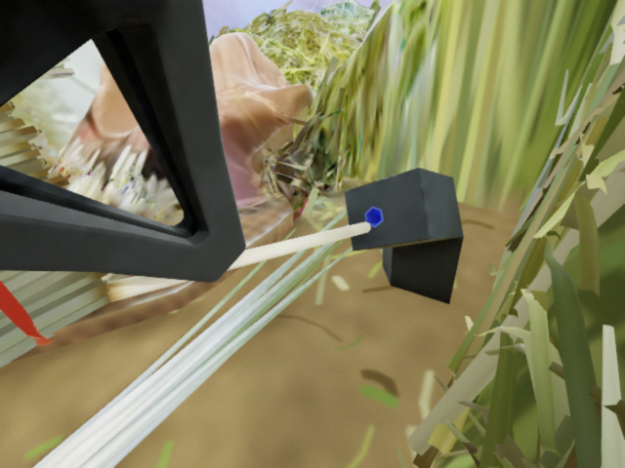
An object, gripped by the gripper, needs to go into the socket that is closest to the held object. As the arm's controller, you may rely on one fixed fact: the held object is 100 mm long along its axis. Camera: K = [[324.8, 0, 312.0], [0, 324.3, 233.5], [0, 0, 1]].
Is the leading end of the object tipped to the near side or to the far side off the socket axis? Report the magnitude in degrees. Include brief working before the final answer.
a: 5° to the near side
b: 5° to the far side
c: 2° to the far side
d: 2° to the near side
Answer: If it were straight, the object would be seen about 34° from end-on
It's seen about 39° from end-on
Its tail end leans 39 - 34 = 5° to the far side, so its leading end points to the near side
=> a
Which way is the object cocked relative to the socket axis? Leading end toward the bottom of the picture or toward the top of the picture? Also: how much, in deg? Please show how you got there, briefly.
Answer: Leading end at [366, 227]
50 mm back along its center line: [275, 250]
If it were straight, that would be at [281, 227]
The difference has a component of 23.4 px toward the bottom of the picture
At about 2.95 px/mm, that's 23.4 / 2.95 = 7.9 mm
Its tail end leans asin(7.9 / 50) = 9° that way, so its leading end points toward the top of the picture
=> up, 9°
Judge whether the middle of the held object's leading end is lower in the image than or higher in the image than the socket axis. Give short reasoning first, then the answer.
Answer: Leading end at [366, 227], socket at [373, 217]
Gap along the axis ≈ 3.3 mm
Pushed straight in, it lands at [370, 226]
Its miss has a component of 9.9 px toward the bottom of the picture
Scale that way ≈ 2.22 px/mm
Offset = 9.9 / 2.22 = 4.5 mm
=> lower
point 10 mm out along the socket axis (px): [360, 216]
